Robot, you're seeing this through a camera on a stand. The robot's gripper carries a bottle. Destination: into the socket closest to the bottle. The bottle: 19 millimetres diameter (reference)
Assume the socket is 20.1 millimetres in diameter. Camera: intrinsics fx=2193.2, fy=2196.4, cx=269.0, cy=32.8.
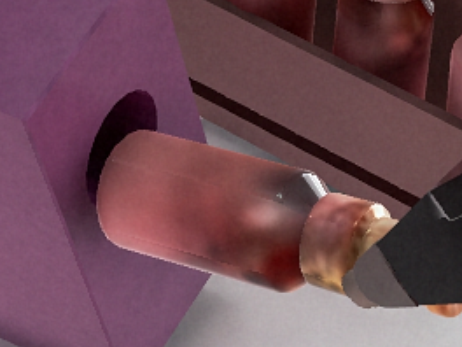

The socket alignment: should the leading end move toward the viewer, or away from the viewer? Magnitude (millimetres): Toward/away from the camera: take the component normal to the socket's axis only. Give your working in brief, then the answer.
Leading end at (125, 185), socket at (122, 149)
Gap along the axis ≈ 3.6 mm
Pushed straight in, it lands at (106, 178)
Its miss has a component of 3.9 px toward the viewer
Scale that way ≈ 2.91 px/mm
Offset = 3.9 / 2.91 = 1.3 mm
Answer: Away, 1.3 mm
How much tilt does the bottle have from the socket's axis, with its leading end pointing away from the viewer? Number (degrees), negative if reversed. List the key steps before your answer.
If it were straight, the bottle would be seen about 63° from end-on
It's seen about 59° from end-on
Its tail end leans 63 - 59 = 4° toward the viewer, so its leading end points away from the viewer
Answer: 4
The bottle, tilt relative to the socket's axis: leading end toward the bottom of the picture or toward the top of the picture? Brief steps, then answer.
Leading end at (125, 185)
30 mm back along its center line: (290, 229)
If it were straight, that would be at (289, 251)
The difference has a component of 21.3 px toward the top of the picture
At about 6.65 px/mm, that's 21.3 / 6.65 = 3.2 mm
Its tail end leans asin(3.2 / 30) = 6° that way, so its leading end points toward the bottom of the picture
Answer: Down
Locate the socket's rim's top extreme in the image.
(146, 90)
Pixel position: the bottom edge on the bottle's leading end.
(108, 242)
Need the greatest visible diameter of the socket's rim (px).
126 px
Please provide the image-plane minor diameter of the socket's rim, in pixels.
58 px
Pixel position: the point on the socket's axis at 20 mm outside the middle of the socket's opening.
(229, 192)
